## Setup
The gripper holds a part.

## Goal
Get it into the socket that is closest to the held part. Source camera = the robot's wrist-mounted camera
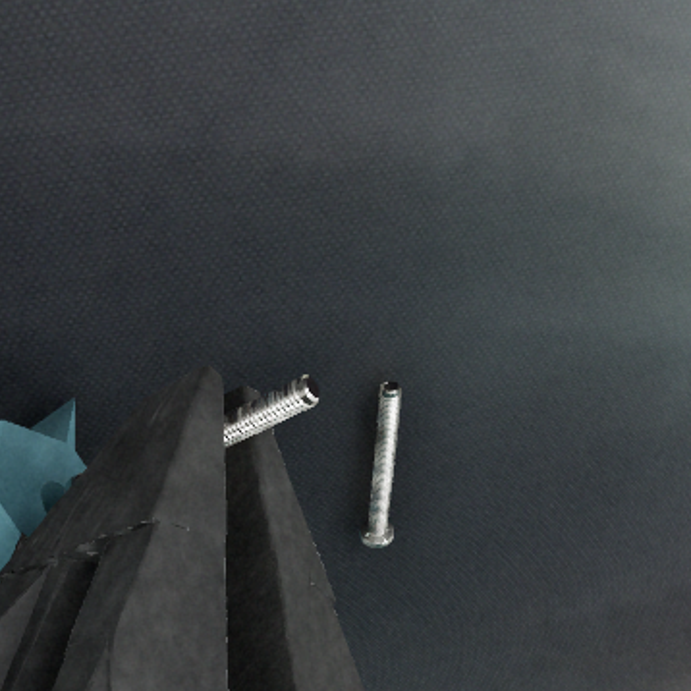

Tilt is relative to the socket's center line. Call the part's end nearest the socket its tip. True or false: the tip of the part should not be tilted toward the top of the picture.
True
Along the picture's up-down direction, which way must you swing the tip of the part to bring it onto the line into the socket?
Downward
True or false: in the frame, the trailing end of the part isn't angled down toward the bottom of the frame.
False
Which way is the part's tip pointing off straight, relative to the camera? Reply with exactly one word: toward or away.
away
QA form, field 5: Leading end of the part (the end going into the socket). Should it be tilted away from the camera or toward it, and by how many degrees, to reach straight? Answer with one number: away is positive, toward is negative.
-16°
